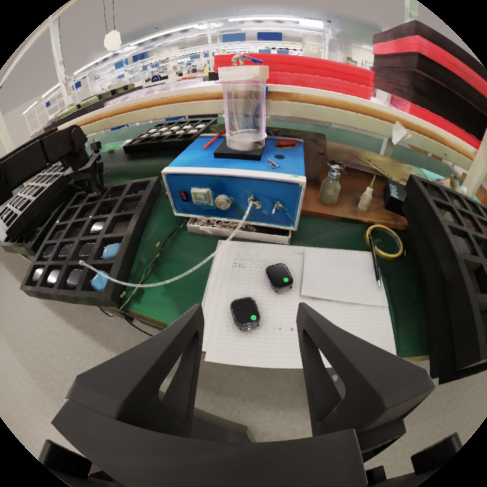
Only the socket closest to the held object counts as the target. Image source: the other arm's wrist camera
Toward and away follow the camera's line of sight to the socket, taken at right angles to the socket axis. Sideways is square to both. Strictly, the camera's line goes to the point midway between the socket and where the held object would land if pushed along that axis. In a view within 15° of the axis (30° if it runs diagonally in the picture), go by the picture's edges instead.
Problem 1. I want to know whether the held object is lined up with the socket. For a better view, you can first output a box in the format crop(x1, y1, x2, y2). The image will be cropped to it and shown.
crop(40, 150, 140, 250)
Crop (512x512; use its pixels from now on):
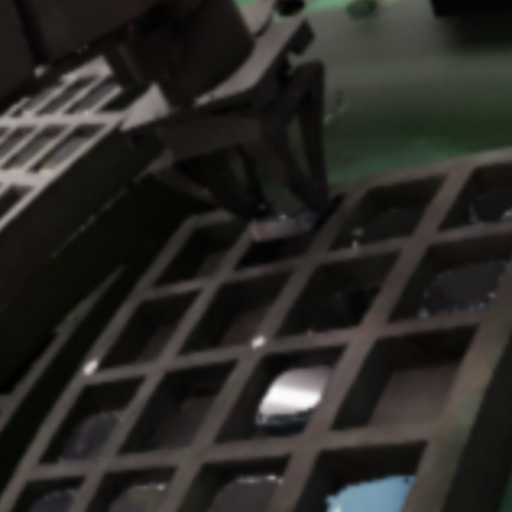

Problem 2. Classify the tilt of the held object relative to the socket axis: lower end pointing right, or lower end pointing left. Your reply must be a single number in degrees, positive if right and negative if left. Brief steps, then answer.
Lower end at [296, 224]
10 mm back along its center line: [290, 209]
If it were straight, that would be at [289, 210]
The difference has a component of 0.9 px right
At about 1.74 px/mm, that's 0.9 / 1.74 = 0.5 mm
Its rear end leans asin(0.5 / 10) = 3° that way, so its lower end points left
Final answer: -3

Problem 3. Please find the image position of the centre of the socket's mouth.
[289, 231]

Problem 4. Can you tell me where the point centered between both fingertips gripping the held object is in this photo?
[292, 213]

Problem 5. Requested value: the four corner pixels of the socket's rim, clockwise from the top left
[274, 209], [348, 192], [305, 255], [230, 272]

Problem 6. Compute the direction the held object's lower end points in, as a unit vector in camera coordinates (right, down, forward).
[0.04, 0.72, 0.70]

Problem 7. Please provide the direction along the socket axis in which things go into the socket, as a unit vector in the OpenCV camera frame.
[0.03, 0.66, 0.75]

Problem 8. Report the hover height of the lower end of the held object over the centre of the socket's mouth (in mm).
3.1 mm

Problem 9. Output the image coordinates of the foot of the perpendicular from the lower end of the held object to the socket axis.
[287, 227]

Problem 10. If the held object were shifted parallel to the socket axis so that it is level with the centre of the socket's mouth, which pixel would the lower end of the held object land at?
[298, 228]
